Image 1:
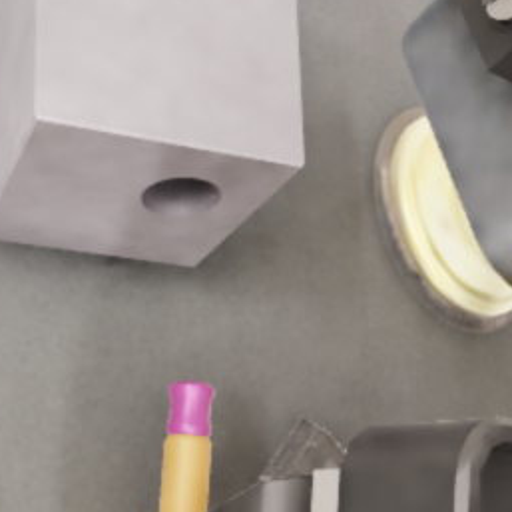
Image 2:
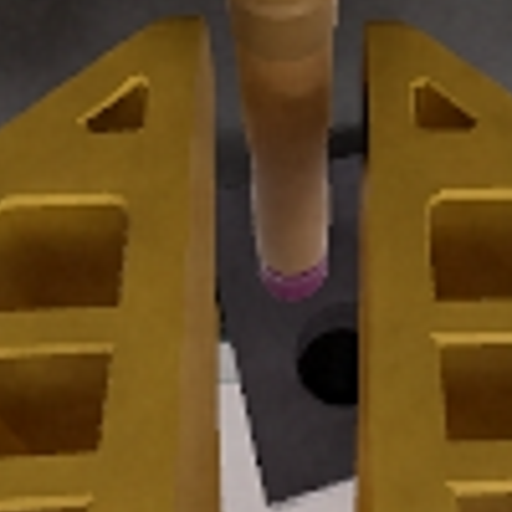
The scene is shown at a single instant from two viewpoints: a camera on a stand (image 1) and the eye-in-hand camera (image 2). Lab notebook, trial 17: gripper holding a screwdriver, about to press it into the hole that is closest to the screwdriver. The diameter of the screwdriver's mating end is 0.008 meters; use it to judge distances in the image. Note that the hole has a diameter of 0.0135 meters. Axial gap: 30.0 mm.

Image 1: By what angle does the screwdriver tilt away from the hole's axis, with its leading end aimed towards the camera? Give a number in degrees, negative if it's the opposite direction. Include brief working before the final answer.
Leading end at (192, 384)
20 mm back along its center line: (183, 501)
If it were straight, that would be at (194, 500)
The difference has a component of 2.2 px farther from the camera
At about 0.94 px/mm, that's 2.2 / 0.94 = 2.3 mm
Its back end leans asin(2.3 / 20) = 7° that way, so its leading end points closer to the camera
Answer: +7

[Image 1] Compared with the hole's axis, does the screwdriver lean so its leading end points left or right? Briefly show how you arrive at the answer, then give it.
Leading end at (192, 384)
20 mm back along its center line: (183, 501)
If it were straight, that would be at (194, 500)
The difference has a component of 10.9 px left
At about 5.96 px/mm, that's 10.9 / 5.96 = 1.8 mm
Its back end leans asin(1.8 / 20) = 5° that way, so its leading end points right
Answer: right

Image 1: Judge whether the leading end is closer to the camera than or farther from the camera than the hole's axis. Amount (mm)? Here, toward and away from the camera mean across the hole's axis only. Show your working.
Leading end at (192, 384), hole at (180, 197)
Gap along the axis ≈ 30.0 mm
Pushed straight in, it lands at (188, 221)
Its miss has a component of 24.2 px farther from the camera
Scale that way ≈ 2.64 px/mm
Offset = 24.2 / 2.64 = 9.2 mm
Answer: farther, 9.2 mm

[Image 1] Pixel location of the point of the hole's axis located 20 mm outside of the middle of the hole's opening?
(183, 310)

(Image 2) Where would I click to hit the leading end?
(293, 268)

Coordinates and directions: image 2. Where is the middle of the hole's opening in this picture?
(344, 354)

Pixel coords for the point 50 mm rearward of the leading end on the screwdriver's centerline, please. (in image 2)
(286, 84)

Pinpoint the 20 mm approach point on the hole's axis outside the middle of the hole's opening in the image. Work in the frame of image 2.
(348, 334)

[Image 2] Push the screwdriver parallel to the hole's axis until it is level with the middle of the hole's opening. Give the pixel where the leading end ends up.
(296, 306)
